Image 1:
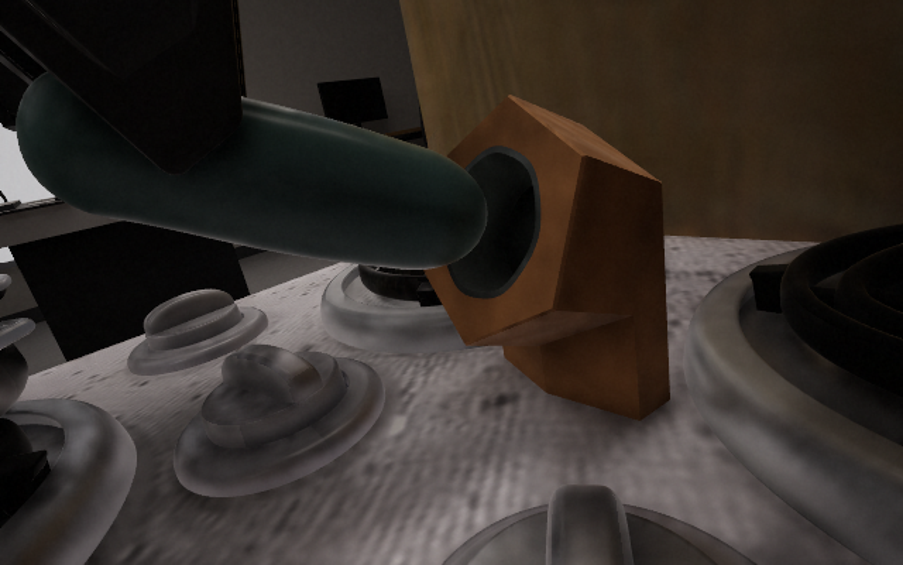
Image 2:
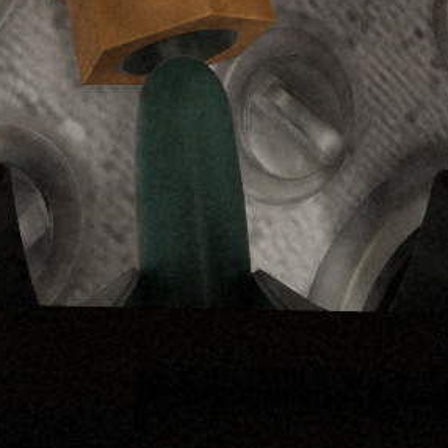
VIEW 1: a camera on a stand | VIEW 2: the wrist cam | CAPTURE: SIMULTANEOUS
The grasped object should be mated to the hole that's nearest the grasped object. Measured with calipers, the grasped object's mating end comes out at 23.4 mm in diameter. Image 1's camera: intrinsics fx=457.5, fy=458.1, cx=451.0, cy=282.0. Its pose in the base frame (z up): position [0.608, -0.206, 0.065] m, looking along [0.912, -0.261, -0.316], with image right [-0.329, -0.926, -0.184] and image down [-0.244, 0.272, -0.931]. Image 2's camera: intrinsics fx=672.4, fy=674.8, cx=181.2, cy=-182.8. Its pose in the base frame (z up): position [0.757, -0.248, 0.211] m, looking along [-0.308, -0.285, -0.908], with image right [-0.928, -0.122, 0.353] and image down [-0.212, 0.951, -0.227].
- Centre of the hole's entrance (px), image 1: (485, 223)
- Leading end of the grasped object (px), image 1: (481, 223)
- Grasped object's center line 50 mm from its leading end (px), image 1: (204, 161)
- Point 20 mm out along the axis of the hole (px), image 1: (398, 206)
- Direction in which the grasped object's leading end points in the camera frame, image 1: [0.90, 0.14, 0.41]
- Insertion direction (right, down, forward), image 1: [0.82, 0.08, 0.57]
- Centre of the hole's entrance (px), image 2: (178, 53)
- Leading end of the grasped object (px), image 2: (179, 57)
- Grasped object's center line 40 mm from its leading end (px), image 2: (194, 247)
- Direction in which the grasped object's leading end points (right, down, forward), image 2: [-0.08, -0.77, 0.63]
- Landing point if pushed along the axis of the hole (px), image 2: (178, 53)
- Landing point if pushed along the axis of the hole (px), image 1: (485, 224)
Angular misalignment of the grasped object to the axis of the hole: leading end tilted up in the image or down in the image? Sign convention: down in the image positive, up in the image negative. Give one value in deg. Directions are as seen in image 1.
+1.5
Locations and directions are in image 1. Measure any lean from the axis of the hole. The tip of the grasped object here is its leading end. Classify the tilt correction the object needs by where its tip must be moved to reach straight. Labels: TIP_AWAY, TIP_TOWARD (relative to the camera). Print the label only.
TIP_AWAY
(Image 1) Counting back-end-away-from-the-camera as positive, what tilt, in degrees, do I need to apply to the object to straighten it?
-11.0 degrees
